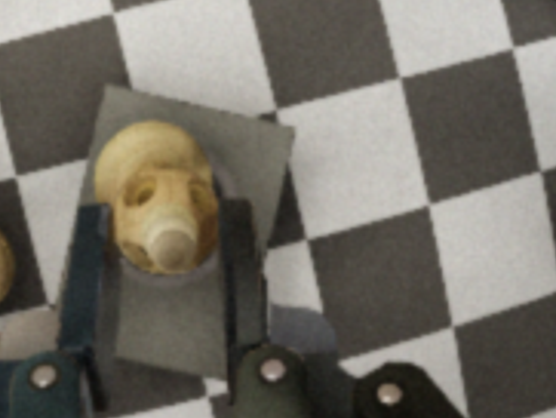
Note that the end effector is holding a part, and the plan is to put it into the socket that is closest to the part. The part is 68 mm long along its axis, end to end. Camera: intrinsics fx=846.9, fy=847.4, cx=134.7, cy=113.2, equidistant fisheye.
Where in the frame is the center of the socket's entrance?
(166, 214)

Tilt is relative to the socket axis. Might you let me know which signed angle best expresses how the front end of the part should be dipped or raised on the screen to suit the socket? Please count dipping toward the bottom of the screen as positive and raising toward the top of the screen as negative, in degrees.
+8°

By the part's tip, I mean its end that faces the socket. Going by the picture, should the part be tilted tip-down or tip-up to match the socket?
tip-down

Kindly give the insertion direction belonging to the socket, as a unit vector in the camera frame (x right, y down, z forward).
[0.02, 0.01, 1.00]

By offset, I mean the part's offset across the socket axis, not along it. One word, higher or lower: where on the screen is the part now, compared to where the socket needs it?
higher

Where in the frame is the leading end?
(151, 178)

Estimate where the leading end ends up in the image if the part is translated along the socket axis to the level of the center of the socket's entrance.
(151, 176)

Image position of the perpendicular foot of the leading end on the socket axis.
(167, 217)

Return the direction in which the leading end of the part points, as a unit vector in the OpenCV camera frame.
[-0.05, -0.12, 0.99]

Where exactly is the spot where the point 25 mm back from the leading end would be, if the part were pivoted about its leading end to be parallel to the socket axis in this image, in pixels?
(151, 185)

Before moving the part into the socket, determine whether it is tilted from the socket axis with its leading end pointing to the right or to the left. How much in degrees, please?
Left, 4°

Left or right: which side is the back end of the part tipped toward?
Right

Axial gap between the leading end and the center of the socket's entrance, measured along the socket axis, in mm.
Hard to tell when looking along the axis: about 0 to 17 mm. A look from the side would help.
